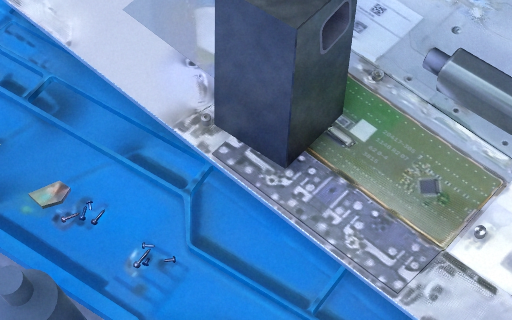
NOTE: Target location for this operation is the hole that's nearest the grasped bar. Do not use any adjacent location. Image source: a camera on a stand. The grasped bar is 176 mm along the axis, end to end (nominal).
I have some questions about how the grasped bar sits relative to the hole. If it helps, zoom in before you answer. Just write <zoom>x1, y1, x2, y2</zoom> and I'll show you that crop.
<zoom>222, 0, 512, 290</zoom>
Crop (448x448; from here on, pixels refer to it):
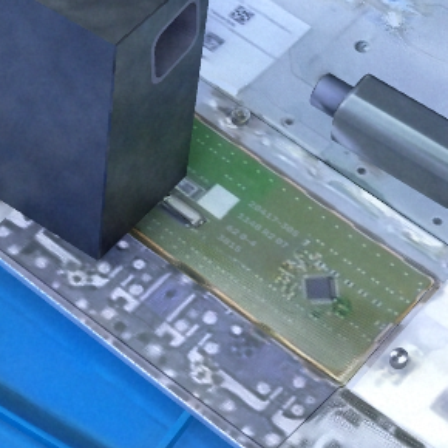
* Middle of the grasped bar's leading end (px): (319, 88)
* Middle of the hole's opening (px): (175, 40)
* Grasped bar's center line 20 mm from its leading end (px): (383, 126)
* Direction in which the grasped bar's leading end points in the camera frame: [-0.77, -0.52, 0.37]
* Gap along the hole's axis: 39.7 mm
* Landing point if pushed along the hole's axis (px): (197, 21)
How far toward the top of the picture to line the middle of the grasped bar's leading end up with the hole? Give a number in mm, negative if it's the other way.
-7.1
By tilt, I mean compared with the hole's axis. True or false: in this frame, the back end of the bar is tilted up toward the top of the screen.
False
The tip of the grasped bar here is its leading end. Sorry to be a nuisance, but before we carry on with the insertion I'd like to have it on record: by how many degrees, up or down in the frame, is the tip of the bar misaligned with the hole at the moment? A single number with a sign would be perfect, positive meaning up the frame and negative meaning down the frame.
+2°
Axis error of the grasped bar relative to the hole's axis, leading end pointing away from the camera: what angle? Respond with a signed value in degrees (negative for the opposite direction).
-1
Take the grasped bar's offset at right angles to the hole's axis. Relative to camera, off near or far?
Far
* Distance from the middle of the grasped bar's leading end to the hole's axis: 9.8 mm
